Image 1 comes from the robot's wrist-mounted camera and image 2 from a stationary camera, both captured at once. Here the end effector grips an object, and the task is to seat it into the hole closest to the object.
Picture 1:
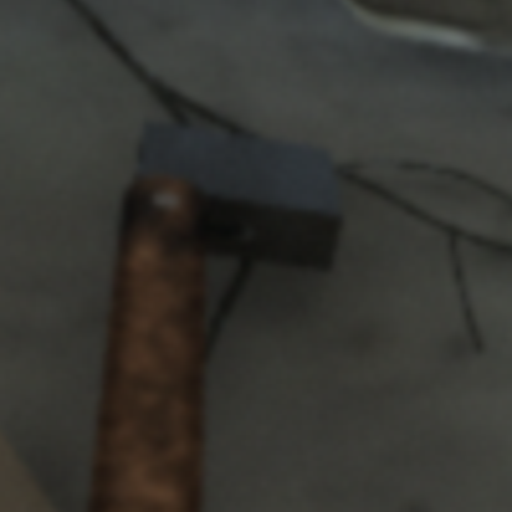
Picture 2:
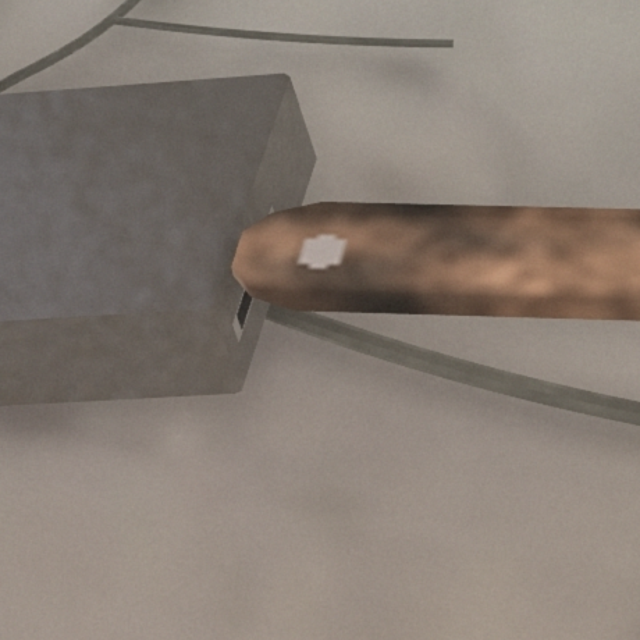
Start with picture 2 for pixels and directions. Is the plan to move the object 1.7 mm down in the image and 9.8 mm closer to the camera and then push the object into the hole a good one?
Not yet. That move goes the wrong way. Swing the object's back end 5 degrees up in the image and 4 degrees closer to the camera, pivoting on its leading end. Turn it 3 degrees clockwise, as seen from its back end. Shift the object 1.7 mm down in the image and 9.8 mm farther from the camera. Then push it straight in.
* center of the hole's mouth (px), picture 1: [202, 227]
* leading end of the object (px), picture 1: [167, 179]
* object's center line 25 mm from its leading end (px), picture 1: [160, 268]
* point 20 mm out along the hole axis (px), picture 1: [203, 285]
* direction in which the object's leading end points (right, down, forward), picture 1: [-0.11, -0.57, 0.81]
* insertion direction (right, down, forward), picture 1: [-0.13, -0.48, 0.87]
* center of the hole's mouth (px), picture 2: [255, 273]
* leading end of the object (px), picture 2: [237, 253]
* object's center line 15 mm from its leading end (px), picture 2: [415, 258]
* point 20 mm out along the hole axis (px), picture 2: [482, 259]
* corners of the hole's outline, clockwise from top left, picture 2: [269, 217], [274, 232], [241, 330], [236, 315]
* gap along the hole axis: 2.0 mm
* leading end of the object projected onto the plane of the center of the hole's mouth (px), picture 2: [214, 255]
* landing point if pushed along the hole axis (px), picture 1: [167, 174]
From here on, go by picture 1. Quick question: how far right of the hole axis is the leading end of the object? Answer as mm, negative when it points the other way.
-5.3
